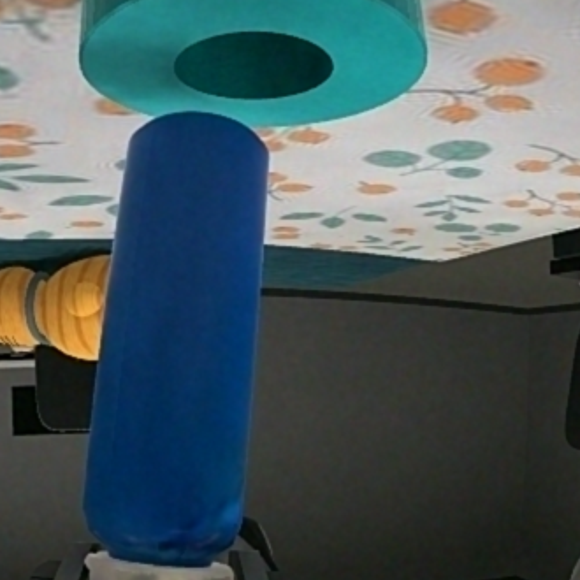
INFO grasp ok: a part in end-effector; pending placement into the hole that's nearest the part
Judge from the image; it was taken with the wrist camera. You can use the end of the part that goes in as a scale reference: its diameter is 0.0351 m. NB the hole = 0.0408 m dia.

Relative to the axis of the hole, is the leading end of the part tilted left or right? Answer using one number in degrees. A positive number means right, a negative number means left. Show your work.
Leading end at x=199, y=144
50 mm back along its center line: x=179, y=334
If it were straight, that would be at x=201, y=341
The difference has a component of 19.4 px left
At about 4.27 px/mm, that's 19.4 / 4.27 = 4.5 mm
Its rear end leans asin(4.5 / 50) = 5° that way, so its leading end points right
So: 5
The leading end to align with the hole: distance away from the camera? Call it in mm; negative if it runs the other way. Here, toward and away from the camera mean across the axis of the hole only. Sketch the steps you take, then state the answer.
Leading end at x=199, y=144, hole at x=253, y=68
Gap along the axis ≈ 22.3 mm
Pushed straight in, it lands at x=199, y=67
Its miss has a component of 1.6 px closer to the camera
Scale that way ≈ 1.67 px/mm
Offset = 1.6 / 1.67 = 1.0 mm
So: 1.0
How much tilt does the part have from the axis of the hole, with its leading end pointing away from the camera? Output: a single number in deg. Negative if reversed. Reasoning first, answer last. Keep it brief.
If it were straight, the part would be seen about 70° from end-on
It's seen about 59° from end-on
Its rear end leans 70 - 59 = 11° closer to the camera, so its leading end points farther from the camera
So: 11
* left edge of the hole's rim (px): x=173, y=70
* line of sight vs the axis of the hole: 63°
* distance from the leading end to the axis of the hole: 13.9 mm
